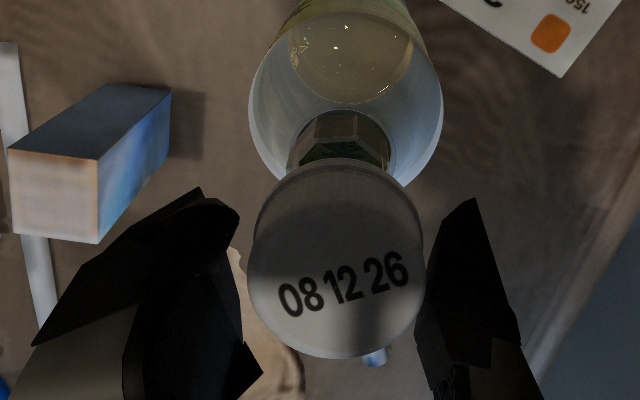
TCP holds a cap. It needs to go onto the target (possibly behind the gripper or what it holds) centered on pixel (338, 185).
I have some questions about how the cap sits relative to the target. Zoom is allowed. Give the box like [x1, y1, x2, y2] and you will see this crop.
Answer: [210, 60, 550, 400]
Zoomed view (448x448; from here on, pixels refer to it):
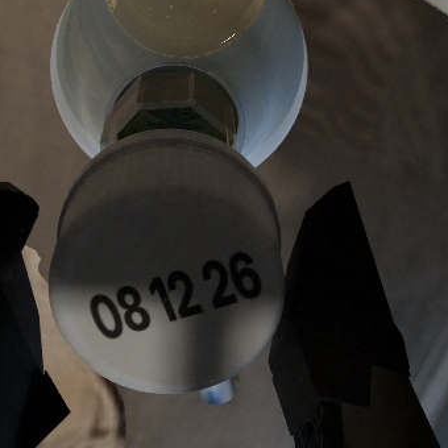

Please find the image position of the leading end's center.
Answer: [169, 229]

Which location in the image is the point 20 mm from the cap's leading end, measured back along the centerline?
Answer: [166, 295]

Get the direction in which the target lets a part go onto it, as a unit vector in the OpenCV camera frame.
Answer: [0.05, -0.42, 0.90]

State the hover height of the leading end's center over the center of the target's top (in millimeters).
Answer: 30.5 mm

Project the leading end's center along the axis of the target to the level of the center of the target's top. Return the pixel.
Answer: [174, 150]

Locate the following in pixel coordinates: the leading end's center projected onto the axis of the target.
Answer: [163, 246]

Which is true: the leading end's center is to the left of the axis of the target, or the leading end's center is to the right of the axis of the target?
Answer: Right

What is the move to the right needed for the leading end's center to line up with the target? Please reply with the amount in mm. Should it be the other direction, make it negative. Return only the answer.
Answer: -0.7

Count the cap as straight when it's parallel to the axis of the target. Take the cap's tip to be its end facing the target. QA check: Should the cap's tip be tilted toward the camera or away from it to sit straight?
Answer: The tip should be tilted 3.5° toward the camera.

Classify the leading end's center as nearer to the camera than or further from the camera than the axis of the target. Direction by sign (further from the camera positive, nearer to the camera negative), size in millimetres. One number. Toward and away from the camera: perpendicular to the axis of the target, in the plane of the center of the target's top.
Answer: -3.1

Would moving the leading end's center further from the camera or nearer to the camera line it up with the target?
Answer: Further
